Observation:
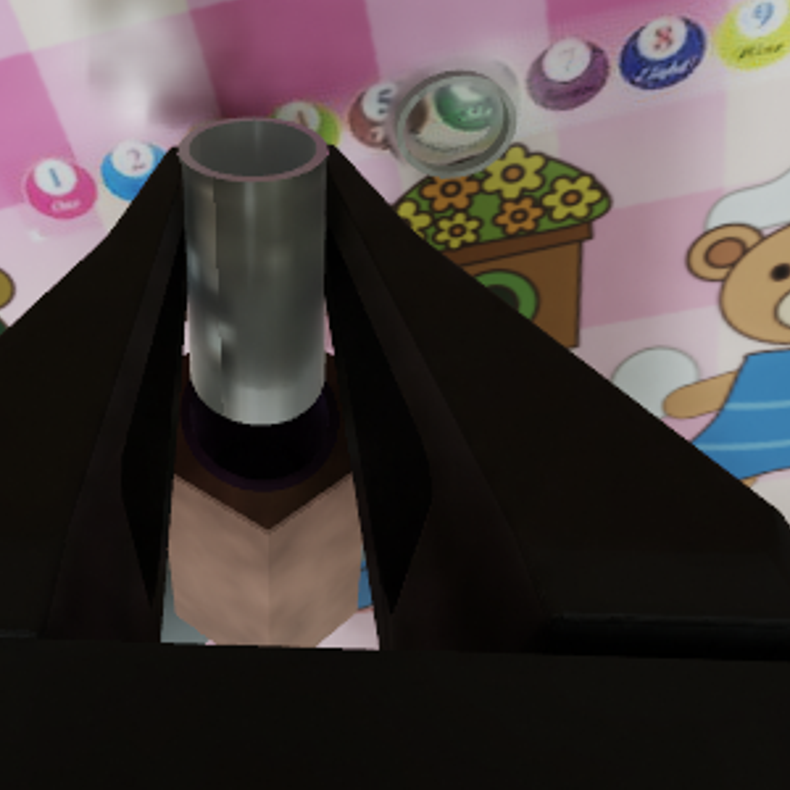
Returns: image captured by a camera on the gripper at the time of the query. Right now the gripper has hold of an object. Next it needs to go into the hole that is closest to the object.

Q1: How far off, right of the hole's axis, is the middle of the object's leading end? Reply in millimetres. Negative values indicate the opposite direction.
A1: -0.1
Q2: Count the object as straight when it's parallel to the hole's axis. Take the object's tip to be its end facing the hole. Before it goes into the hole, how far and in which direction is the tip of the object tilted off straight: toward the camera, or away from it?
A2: 7.4° toward the camera
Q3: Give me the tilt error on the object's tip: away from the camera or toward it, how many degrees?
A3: Toward the camera, 7.4°
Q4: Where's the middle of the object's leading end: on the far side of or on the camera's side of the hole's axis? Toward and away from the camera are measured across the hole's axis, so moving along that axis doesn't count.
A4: far side
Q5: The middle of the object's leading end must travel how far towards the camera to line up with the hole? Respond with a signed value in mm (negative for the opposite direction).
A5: +3.5
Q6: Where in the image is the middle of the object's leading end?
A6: (256, 367)
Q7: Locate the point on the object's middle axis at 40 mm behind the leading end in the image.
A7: (252, 181)
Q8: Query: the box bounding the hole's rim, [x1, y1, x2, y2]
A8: [190, 349, 328, 480]
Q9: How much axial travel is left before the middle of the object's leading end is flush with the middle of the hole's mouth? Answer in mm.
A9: 6.9 mm
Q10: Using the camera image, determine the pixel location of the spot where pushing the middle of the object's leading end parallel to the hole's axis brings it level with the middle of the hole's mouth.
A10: (257, 391)
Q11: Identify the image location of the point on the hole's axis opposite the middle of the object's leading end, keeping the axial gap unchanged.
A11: (258, 383)
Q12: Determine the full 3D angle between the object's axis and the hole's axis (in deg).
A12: 7.4°
